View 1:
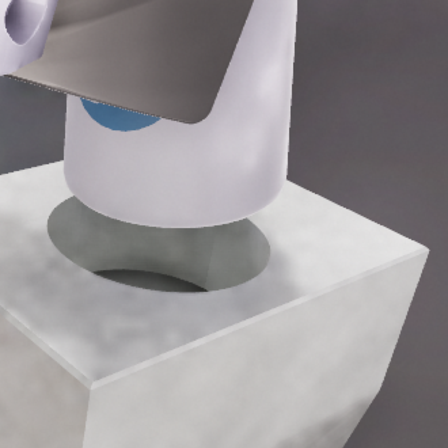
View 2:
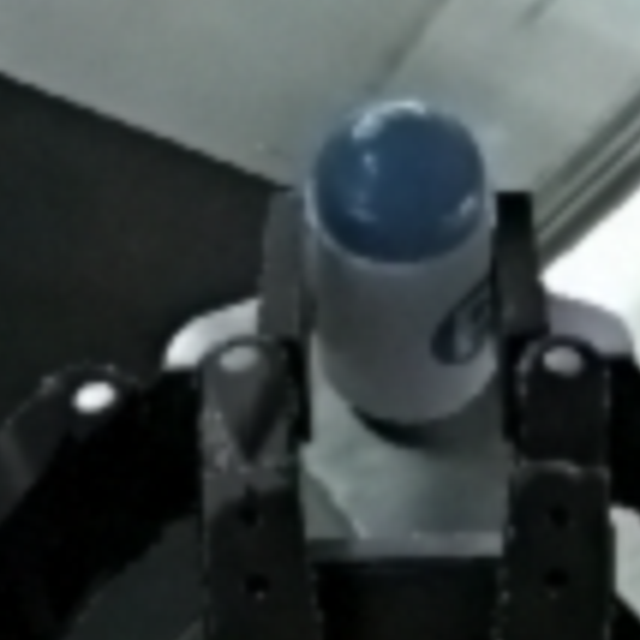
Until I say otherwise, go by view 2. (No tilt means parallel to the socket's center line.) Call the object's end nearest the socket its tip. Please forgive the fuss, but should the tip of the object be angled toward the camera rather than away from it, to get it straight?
Yes
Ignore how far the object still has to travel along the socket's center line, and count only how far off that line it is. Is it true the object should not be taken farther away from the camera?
Yes
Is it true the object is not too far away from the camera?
No
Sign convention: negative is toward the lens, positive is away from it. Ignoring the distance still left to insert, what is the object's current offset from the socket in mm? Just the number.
1.8
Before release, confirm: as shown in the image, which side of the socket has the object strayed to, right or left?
Left
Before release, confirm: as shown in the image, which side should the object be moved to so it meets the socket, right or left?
Right
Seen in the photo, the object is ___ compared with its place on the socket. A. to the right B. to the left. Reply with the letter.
B
